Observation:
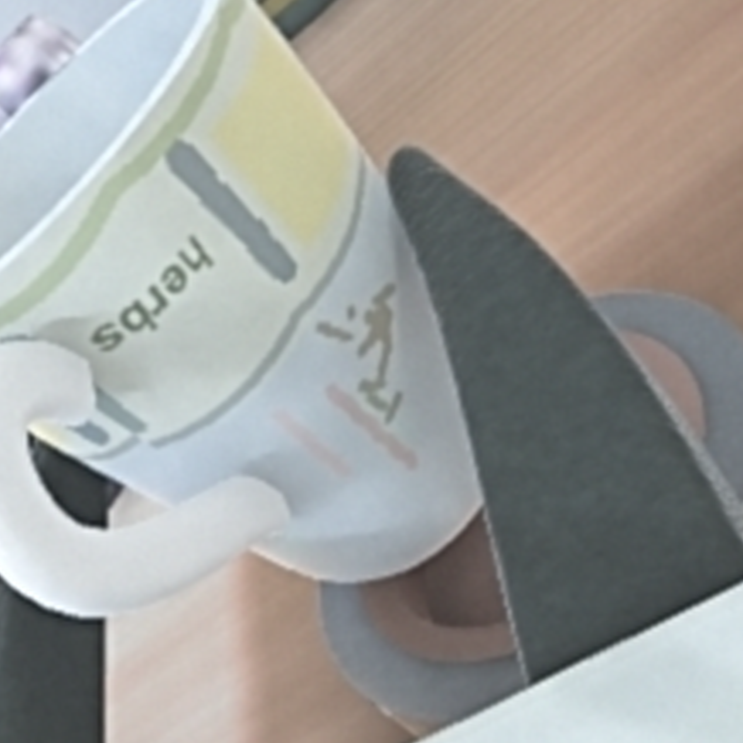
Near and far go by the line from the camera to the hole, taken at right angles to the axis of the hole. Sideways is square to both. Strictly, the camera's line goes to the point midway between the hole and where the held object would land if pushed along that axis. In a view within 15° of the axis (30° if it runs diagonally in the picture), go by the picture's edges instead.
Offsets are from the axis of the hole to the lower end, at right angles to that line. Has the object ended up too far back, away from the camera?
Yes
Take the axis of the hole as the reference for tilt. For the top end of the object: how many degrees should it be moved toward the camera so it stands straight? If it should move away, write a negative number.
-4°
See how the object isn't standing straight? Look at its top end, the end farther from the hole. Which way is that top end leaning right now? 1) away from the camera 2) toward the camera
2
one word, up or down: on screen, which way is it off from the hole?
down
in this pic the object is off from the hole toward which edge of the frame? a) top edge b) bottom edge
b
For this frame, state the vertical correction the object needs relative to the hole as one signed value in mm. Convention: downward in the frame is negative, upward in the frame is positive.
+12.6 mm
